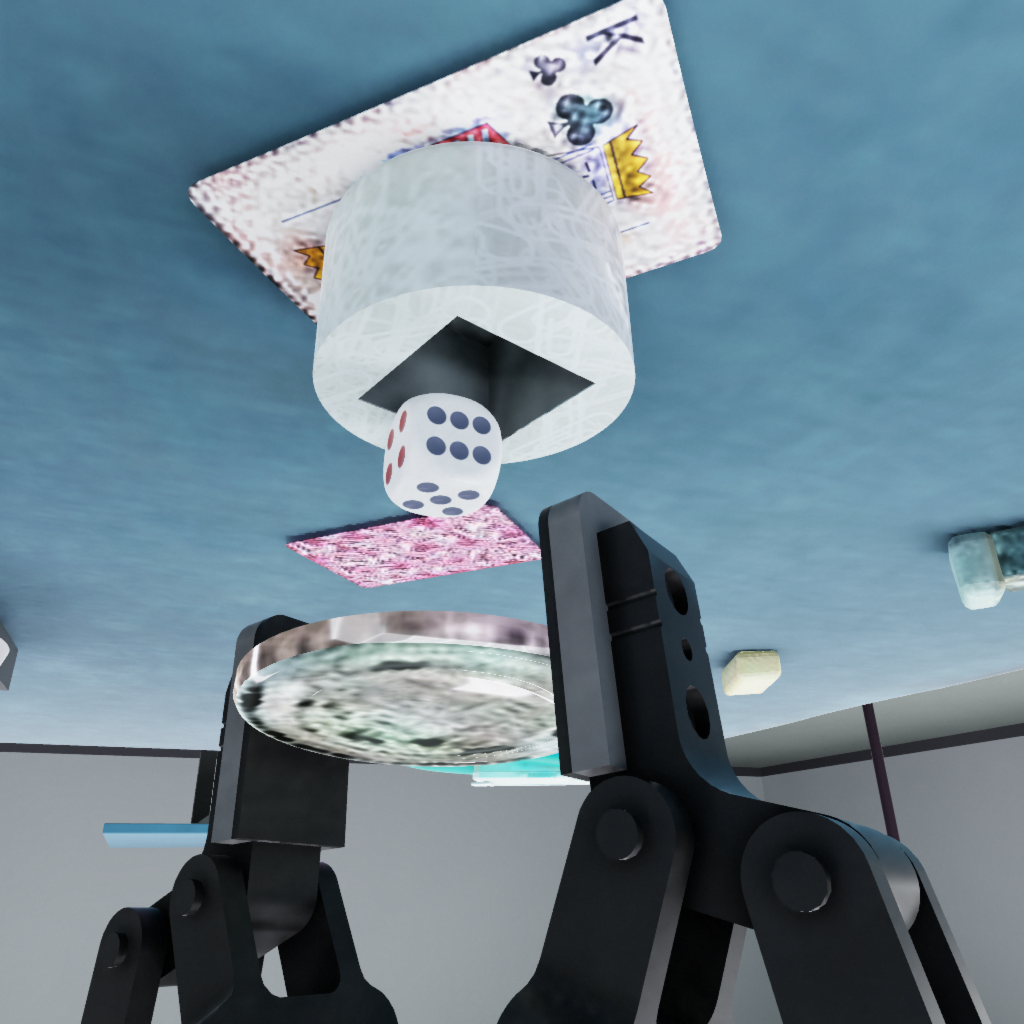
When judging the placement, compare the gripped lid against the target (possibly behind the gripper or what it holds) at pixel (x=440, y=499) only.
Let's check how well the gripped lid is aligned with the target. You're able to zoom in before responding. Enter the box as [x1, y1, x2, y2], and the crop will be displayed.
[190, 340, 790, 940]
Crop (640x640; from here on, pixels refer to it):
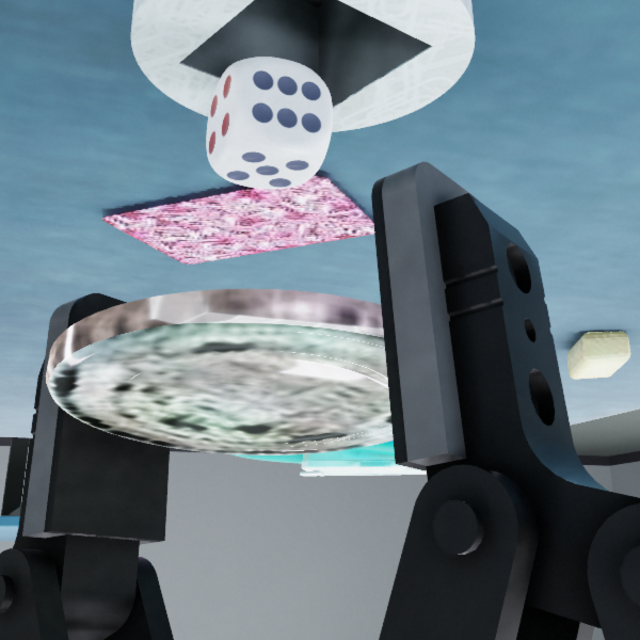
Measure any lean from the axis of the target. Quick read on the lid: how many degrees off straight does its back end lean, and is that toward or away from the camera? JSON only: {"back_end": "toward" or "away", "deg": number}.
{"back_end": "toward", "deg": 8}
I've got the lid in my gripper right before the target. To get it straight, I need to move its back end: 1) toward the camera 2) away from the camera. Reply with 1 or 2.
2
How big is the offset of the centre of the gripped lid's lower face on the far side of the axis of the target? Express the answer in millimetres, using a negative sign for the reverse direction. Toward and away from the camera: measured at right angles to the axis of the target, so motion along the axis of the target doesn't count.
-4
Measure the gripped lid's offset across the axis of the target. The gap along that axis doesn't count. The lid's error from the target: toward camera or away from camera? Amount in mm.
Toward camera, 4 mm.
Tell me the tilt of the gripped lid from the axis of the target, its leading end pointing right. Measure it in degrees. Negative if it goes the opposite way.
+1
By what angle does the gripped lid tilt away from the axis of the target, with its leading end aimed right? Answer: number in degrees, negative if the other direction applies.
+1
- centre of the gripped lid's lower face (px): (261, 376)
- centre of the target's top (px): (266, 170)
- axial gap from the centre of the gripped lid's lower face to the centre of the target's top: 35 mm
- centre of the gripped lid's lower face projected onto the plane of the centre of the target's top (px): (266, 160)
